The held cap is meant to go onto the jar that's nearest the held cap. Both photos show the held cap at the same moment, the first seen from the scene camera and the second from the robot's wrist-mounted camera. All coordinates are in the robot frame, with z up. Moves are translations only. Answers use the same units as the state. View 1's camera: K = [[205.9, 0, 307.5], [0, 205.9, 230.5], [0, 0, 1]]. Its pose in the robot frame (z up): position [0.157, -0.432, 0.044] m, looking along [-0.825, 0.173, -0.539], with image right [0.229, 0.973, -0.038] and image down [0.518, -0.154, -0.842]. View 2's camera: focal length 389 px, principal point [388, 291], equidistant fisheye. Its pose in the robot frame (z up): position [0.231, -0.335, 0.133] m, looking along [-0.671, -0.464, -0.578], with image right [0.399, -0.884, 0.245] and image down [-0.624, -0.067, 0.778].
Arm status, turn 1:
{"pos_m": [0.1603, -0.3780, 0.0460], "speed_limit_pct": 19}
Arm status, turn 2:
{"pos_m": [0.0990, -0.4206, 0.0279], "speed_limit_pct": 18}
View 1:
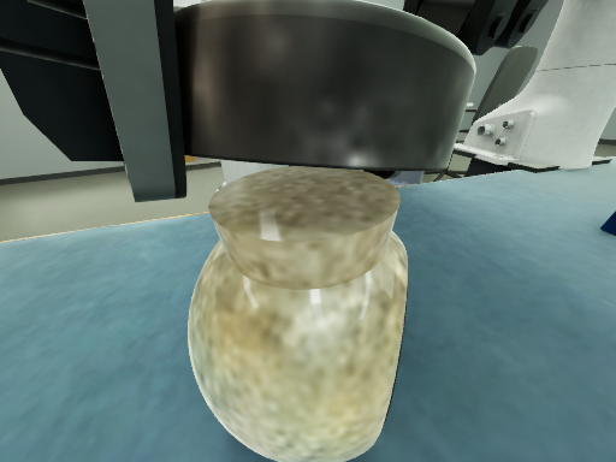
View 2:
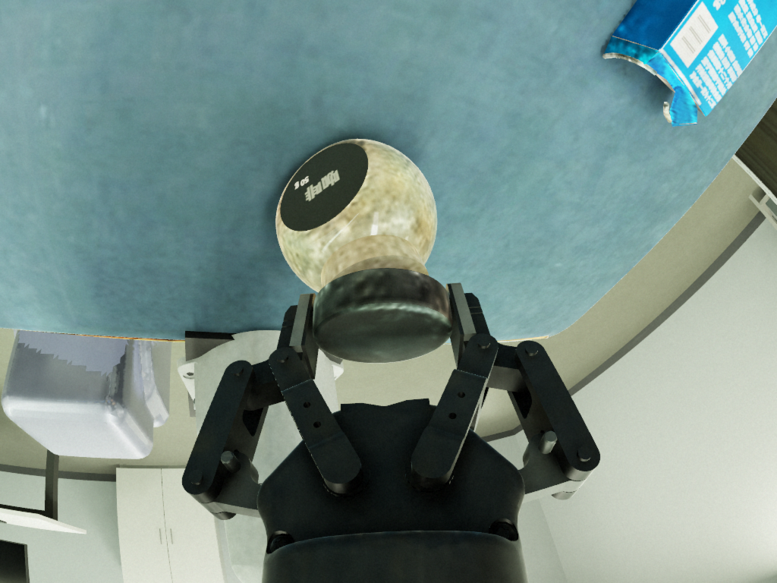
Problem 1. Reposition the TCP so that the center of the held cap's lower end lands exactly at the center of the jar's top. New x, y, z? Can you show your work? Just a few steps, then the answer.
Now at [0.0990, -0.4206, 0.0279]
Move by [-0.0018, -0.0011, -0.0100]
x: 0.0990 - 0.0018 = 0.0972
y: -0.4206 - 0.0011 = -0.4217
z: 0.0279 - 0.0100 = 0.0179
=> [0.0972, -0.4217, 0.0179]

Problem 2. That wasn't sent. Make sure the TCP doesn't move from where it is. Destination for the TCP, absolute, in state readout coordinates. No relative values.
[0.0990, -0.4206, 0.0279]
